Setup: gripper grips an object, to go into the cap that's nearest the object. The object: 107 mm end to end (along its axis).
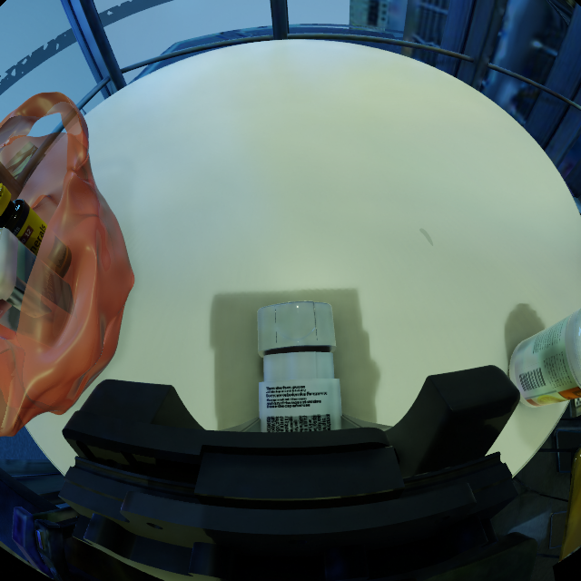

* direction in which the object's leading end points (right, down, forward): [-0.03, -0.90, 0.43]
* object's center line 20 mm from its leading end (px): (299, 390)
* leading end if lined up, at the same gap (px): (297, 357)
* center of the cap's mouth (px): (297, 352)
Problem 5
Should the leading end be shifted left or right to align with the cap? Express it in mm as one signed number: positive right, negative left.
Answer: -0.3
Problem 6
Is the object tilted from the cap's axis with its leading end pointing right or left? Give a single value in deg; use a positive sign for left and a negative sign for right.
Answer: -2
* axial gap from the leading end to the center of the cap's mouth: 2.9 mm
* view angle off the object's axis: 78°
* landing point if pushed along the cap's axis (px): (297, 352)
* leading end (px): (298, 356)
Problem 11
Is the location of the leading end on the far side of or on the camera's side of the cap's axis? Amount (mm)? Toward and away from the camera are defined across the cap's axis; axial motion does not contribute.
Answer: Hard to tell from this view: somewhere between 9.0 mm to the camera's side and 2.0 mm to the far side. I'd look again from closer, or from another side.
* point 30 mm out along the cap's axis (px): (301, 403)
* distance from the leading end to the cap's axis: 0.3 mm
